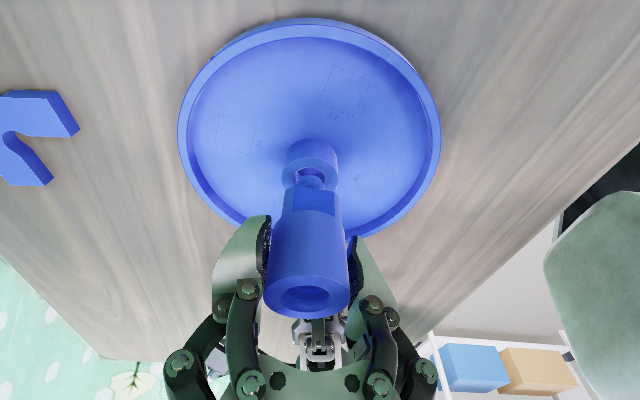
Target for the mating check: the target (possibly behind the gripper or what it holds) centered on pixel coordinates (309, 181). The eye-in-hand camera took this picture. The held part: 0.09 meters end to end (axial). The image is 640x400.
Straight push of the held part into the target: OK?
Not yet. Shift the held part 5 mm away from the camera. Then slide it straight in.
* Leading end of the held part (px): (310, 183)
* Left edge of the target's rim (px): (292, 180)
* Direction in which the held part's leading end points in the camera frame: [-0.01, -0.68, 0.74]
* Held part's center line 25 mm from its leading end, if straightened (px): (309, 207)
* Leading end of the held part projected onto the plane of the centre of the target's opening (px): (310, 175)
